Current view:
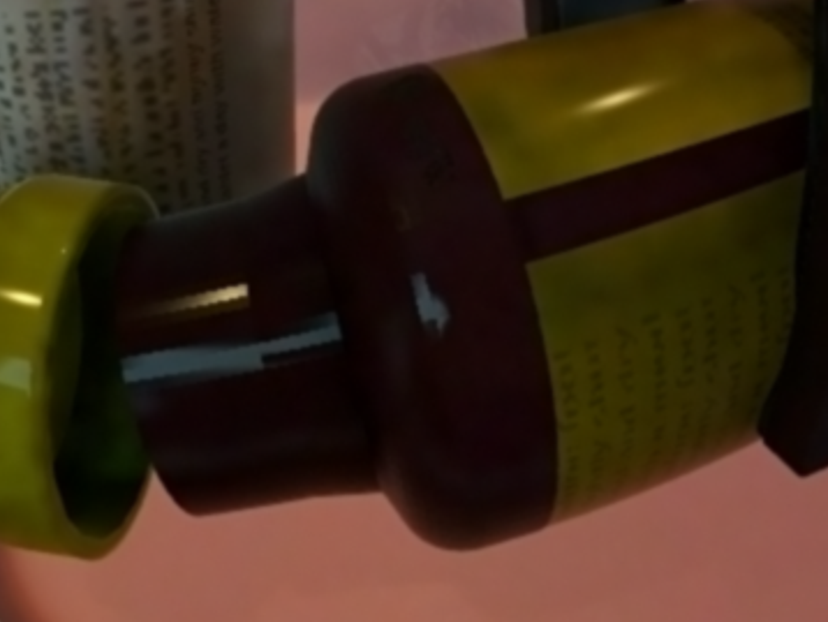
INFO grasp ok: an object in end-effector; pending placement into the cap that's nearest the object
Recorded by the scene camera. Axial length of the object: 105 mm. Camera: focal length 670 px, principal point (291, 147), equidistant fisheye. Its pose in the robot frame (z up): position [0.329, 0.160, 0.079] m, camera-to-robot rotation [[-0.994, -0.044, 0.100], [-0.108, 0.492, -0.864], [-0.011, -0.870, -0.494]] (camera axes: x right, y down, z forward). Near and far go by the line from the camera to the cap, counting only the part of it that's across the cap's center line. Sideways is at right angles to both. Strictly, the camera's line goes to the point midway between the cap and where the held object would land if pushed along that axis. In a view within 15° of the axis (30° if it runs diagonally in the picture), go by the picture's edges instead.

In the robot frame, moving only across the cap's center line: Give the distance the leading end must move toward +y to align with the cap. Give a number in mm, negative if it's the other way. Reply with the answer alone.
1.7
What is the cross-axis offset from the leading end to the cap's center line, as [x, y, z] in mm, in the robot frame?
[0.0, 1.7, 0.1]
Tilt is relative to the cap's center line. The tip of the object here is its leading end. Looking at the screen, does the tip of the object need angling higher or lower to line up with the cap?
Higher
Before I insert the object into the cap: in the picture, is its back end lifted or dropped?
Lifted
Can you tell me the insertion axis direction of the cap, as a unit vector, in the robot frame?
[1.00, 0.00, 0.00]
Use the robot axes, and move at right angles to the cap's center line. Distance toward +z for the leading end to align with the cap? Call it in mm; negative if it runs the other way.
0.1
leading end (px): (175, 368)
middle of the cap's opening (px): (122, 374)
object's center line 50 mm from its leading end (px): (635, 248)
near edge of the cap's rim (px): (52, 365)
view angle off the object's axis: 74°
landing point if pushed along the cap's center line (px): (127, 362)
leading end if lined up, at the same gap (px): (171, 380)
